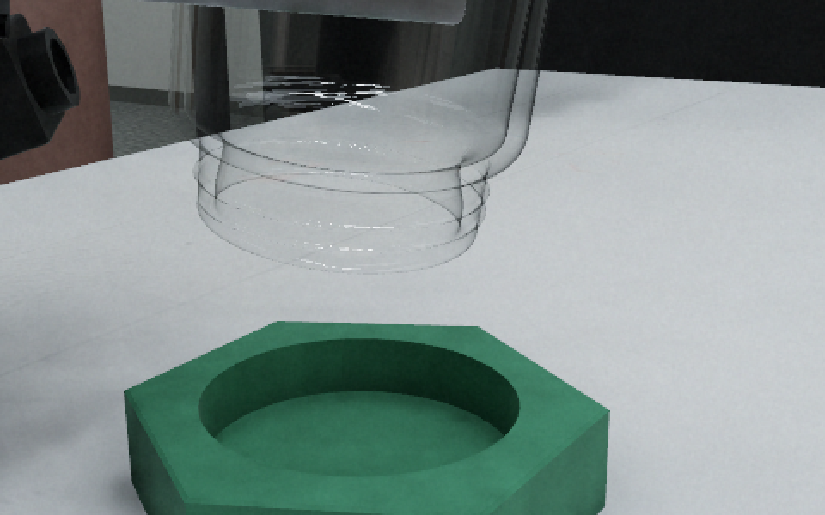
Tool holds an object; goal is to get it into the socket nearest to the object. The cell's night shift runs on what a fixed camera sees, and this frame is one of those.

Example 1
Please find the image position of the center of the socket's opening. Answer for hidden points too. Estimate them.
(357, 397)
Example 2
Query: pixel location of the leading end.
(336, 218)
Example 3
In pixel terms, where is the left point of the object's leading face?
(197, 204)
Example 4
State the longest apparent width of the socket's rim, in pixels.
321 px
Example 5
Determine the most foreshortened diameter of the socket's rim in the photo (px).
137 px
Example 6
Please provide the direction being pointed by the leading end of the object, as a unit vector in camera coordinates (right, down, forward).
[-0.09, 0.93, 0.36]
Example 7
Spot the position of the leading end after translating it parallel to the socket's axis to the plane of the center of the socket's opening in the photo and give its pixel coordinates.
(339, 351)
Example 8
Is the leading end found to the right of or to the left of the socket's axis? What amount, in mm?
left, 3.7 mm
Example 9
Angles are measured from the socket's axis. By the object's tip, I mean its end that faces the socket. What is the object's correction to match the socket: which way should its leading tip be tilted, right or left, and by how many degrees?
Right, 7 degrees
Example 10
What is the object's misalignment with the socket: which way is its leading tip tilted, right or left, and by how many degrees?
Left, 7 degrees
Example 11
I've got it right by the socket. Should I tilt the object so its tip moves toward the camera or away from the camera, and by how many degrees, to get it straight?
Tip toward the camera, 6°
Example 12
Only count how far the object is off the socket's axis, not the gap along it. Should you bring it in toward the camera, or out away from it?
In toward the camera
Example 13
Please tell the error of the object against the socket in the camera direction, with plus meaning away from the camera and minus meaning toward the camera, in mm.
+24.7 mm
